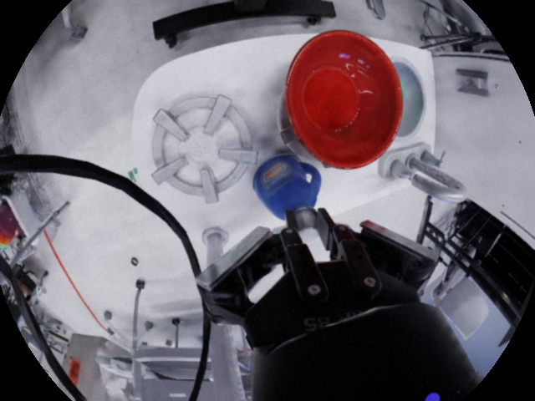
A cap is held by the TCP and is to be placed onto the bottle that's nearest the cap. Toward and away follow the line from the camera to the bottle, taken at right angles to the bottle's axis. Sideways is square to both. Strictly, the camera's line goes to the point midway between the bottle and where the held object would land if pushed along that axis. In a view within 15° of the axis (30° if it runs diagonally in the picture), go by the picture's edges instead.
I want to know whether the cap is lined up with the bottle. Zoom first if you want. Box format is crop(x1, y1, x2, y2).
crop(230, 160, 330, 260)
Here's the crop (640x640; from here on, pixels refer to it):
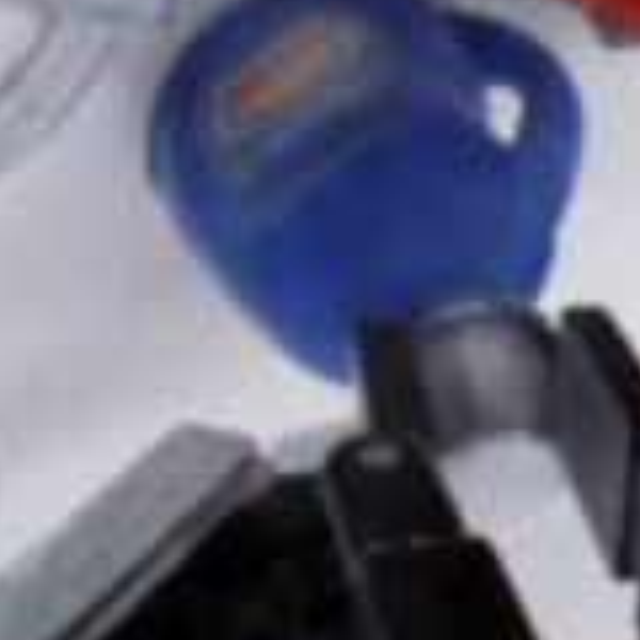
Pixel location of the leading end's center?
(471, 359)
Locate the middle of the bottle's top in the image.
(441, 307)
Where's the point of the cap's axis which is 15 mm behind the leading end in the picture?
(485, 433)
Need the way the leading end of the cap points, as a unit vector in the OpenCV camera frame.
[0.01, -0.61, 0.79]
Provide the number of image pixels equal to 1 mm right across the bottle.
6.6
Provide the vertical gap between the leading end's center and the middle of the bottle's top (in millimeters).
11
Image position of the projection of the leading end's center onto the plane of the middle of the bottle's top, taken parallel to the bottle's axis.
(444, 319)
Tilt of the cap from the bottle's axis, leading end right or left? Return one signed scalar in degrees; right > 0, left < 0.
16
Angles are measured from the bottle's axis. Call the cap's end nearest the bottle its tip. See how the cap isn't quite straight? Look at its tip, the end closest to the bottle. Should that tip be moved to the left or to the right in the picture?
Left
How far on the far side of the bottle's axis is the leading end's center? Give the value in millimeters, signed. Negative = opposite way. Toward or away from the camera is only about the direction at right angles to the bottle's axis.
2
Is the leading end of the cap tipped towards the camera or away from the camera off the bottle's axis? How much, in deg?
1° towards
